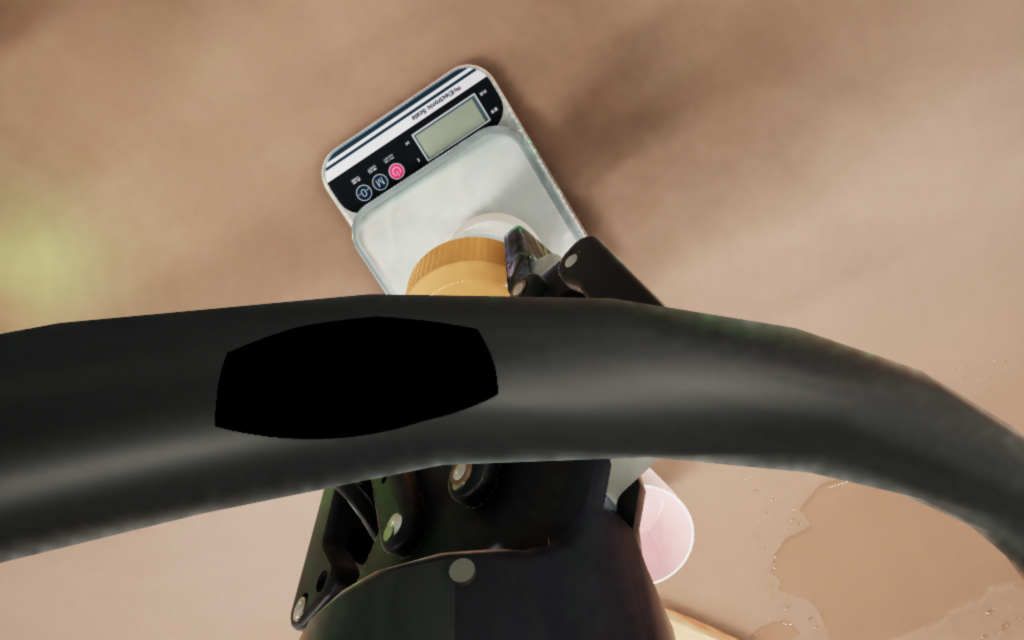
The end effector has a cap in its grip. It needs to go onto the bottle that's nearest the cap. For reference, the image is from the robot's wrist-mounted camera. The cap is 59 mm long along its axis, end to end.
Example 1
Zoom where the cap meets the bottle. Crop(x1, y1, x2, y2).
crop(420, 150, 670, 400)
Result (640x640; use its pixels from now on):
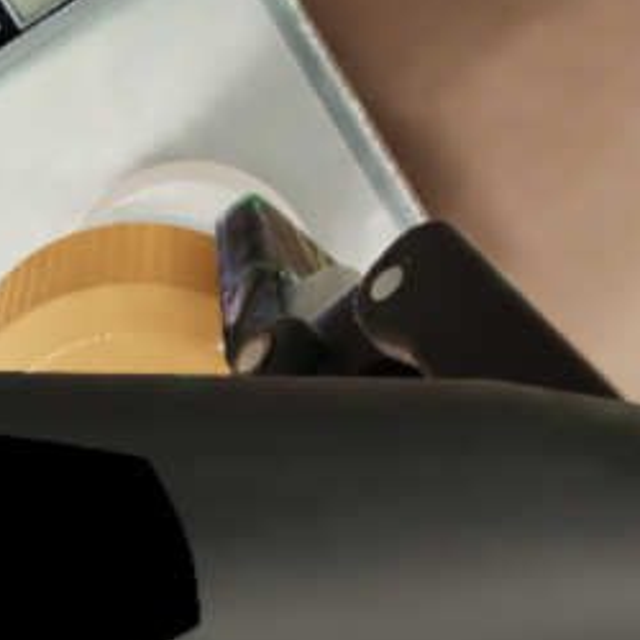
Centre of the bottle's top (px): (164, 342)
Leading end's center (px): (144, 380)
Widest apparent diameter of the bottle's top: 275 px
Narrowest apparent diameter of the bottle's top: 270 px
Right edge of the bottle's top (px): (301, 343)
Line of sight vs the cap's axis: 33°
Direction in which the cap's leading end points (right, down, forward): [-0.03, -0.57, 0.82]
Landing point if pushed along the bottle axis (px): (161, 348)
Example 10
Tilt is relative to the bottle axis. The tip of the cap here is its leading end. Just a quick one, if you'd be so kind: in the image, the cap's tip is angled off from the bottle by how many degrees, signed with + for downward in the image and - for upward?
-25°
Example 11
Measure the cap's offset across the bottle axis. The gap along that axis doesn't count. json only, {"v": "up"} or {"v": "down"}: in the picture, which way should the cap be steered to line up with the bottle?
{"v": "up"}
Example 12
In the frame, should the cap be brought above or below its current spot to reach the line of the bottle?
Above
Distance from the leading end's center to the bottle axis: 1 mm
